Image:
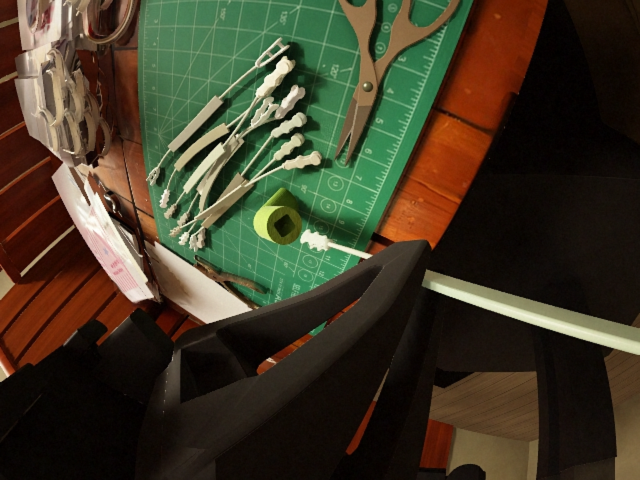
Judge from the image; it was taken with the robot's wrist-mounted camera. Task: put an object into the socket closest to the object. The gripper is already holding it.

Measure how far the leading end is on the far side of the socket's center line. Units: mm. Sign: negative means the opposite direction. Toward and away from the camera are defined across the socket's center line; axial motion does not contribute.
8
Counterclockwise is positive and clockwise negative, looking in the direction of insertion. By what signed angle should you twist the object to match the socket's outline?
-23°
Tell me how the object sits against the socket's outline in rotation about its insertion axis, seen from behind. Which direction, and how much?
Counterclockwise, 23 degrees
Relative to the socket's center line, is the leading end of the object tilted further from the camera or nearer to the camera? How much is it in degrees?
2° further
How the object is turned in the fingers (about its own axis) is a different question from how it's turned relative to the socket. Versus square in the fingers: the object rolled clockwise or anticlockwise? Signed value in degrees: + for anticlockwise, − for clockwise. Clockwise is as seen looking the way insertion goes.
21
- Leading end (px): (307, 238)
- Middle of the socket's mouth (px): (284, 225)
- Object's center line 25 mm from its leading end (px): (324, 243)
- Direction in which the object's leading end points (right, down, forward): [-0.45, -0.12, 0.89]
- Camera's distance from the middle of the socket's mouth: 20.5 cm
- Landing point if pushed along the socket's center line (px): (293, 234)
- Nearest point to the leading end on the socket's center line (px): (298, 228)
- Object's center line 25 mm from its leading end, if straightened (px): (326, 243)
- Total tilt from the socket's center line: 2°
